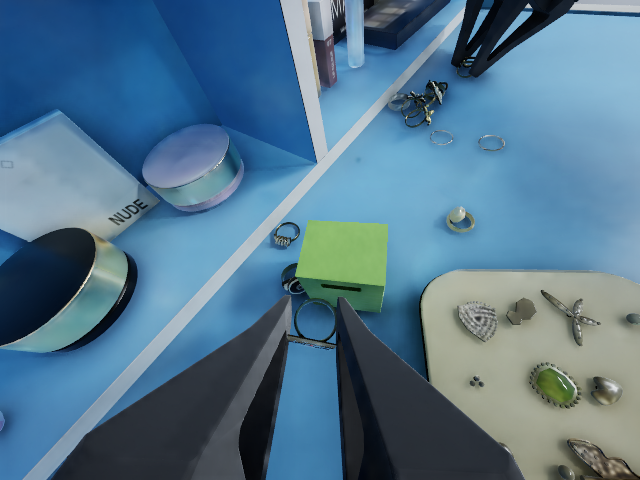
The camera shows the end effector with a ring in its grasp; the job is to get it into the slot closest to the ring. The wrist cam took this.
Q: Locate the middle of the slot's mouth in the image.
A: [340, 287]
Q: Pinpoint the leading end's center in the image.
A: [319, 298]
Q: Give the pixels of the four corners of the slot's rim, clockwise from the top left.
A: [320, 283], [361, 288], [361, 292], [321, 287]
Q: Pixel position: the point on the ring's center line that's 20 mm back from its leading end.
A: [311, 344]
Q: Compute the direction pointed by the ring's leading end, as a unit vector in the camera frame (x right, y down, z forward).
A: [0.18, -0.86, 0.48]
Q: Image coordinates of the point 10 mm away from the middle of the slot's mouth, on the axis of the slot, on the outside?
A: [338, 307]
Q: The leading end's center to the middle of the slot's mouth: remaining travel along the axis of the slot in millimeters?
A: 9.1 mm
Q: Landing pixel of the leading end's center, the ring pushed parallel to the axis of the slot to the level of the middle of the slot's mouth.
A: [323, 280]
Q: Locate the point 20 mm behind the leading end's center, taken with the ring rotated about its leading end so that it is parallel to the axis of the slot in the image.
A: [312, 344]
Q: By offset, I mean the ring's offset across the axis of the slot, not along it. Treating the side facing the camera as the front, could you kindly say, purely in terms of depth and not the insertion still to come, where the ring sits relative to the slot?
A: In front of it
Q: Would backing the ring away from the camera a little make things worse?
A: No
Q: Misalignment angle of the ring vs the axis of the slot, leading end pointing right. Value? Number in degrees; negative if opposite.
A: 0.5
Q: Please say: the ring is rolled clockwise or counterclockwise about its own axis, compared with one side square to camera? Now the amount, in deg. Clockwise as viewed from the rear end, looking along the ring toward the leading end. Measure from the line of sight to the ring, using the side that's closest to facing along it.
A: Clockwise, 1.1°
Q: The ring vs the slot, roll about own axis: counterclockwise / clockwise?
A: Clockwise
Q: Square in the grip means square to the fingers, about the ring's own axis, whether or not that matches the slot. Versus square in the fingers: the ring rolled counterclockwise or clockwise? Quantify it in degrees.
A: Clockwise, 3.4°
